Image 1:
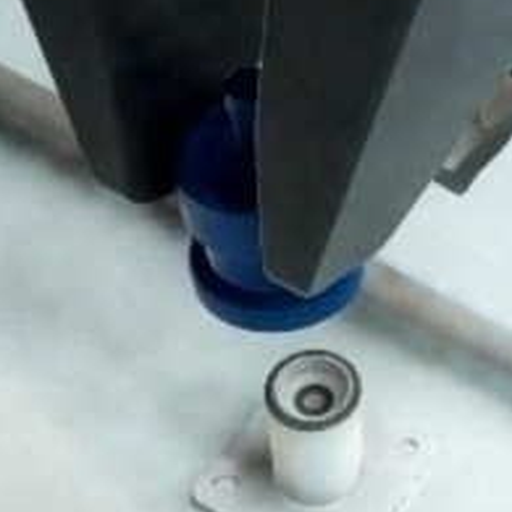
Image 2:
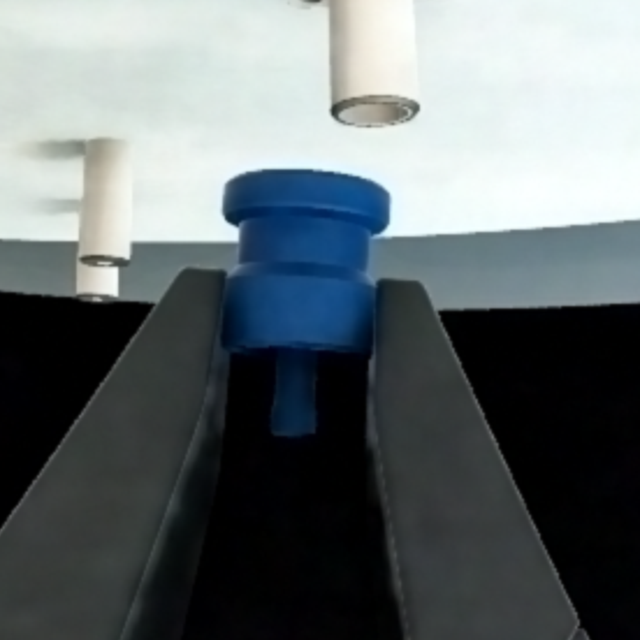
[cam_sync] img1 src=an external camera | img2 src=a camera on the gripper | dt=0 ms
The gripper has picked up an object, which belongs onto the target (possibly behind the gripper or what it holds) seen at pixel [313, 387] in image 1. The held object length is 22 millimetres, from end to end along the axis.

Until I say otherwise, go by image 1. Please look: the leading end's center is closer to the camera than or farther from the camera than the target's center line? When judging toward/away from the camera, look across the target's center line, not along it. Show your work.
Image 1: leading end at (281, 270), target at (313, 387)
Image 2: leading end at (307, 188), target at (375, 115)
Let g be the gap along the axis, d the offset away from image 1's camera, and s the offset to the right in image 1
s ≈ -2.1 mm
In image 1 it looks 10.3 mm out along the axis: 0.52 g + 0.85 d + 0.02 s = 10.3
In image 2 it looks 6.3 mm out along the axis: 0.95 g - 0.24 d - 0.19 s = 6.3
Solving: g = 8.0 mm, d = 7.2 mm
So: farther

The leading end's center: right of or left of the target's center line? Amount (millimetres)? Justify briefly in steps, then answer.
Leading end at (281, 270), target at (313, 387)
Gap along the axis ≈ 8.0 mm
Pushed straight on, it lands at (285, 322)
Its miss has a component of 24.0 px left
Scale that way ≈ 11.48 px/mm
Offset = 24.0 / 11.48 = 2.1 mm
So: left, 2.1 mm

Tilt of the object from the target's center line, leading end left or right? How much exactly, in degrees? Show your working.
Leading end at (281, 270)
20 mm back along its center line: (252, 99)
If it were straight, that would be at (268, 109)
The difference has a component of 15.7 px left
At about 14.0 px/mm, that's 15.7 / 14.0 = 1.1 mm
Its tail end leans asin(1.1 / 20) = 3° that way, so its leading end points right
So: right, 3°

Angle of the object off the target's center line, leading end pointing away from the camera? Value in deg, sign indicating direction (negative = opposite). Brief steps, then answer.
If it were straight, the object would be seen about 37° from end-on
It's seen about 40° from end-on
Its tail end leans 40 - 37 = 3° farther from the camera, so its leading end points closer to the camera
So: -3

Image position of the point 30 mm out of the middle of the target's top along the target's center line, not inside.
(302, 161)

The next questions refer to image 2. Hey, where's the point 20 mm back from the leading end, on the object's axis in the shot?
(293, 413)

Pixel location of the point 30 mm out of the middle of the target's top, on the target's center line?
(388, 436)

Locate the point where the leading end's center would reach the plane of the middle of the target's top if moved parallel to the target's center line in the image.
(305, 103)

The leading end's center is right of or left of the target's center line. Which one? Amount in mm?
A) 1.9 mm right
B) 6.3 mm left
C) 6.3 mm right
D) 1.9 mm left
B
